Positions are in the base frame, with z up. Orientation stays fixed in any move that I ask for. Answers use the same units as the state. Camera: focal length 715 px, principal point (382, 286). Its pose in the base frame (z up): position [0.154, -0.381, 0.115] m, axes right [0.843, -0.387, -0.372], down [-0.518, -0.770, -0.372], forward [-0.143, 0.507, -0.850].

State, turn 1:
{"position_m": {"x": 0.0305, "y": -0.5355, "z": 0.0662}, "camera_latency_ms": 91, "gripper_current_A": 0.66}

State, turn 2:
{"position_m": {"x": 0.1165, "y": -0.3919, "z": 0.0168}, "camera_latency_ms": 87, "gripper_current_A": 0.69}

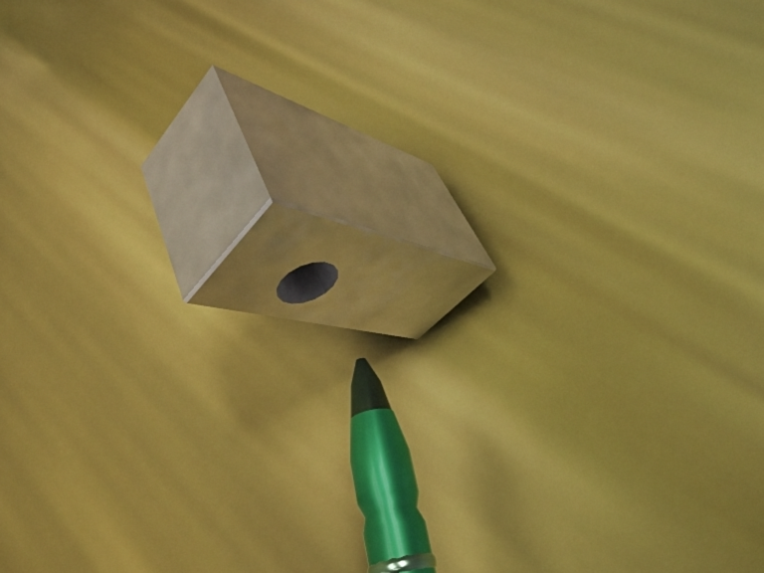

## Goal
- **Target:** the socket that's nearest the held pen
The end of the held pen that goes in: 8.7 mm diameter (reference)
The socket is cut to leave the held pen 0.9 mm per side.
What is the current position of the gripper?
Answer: {"x": 0.1165, "y": -0.3919, "z": 0.0168}
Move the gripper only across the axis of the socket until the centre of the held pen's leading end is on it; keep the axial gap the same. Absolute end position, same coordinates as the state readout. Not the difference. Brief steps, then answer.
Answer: Now at {"x": 0.1165, "y": -0.3919, "z": 0.0168}
Move by {"x": -0.0021, "y": 0.0000, "z": 0.0026}
x: 0.1165 - 0.0021 = 0.1144
y: -0.3919 + 0.0000 = -0.3919
z: 0.0168 + 0.0026 = 0.0194
=> {"x": 0.1144, "y": -0.3919, "z": 0.0194}
